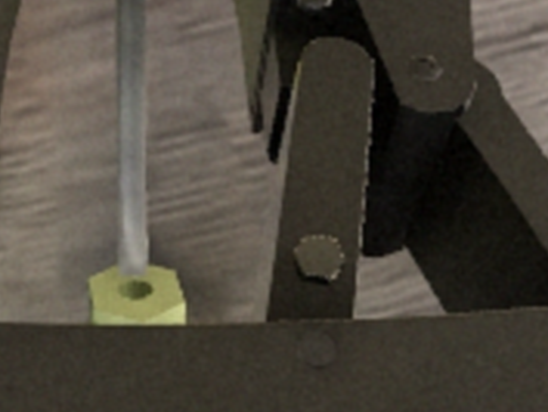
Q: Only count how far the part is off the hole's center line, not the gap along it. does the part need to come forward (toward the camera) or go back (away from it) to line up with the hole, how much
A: forward, 3.1 mm
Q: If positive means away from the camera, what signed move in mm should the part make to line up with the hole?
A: -3.1 mm
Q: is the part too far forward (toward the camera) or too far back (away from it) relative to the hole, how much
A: too far back, 3.1 mm
